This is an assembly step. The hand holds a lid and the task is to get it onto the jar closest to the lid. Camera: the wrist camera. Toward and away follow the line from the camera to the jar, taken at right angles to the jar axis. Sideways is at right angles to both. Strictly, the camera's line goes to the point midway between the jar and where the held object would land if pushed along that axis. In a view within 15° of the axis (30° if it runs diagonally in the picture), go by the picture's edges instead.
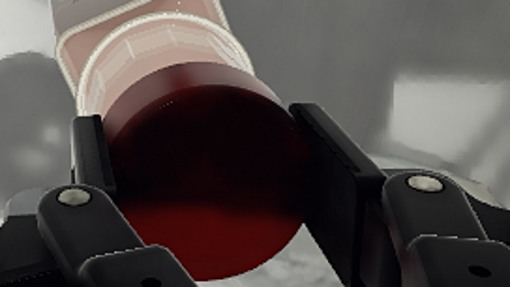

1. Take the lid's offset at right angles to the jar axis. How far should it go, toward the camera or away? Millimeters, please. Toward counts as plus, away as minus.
+8 mm

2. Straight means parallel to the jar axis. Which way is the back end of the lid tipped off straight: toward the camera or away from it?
The back end is tipped toward the camera.
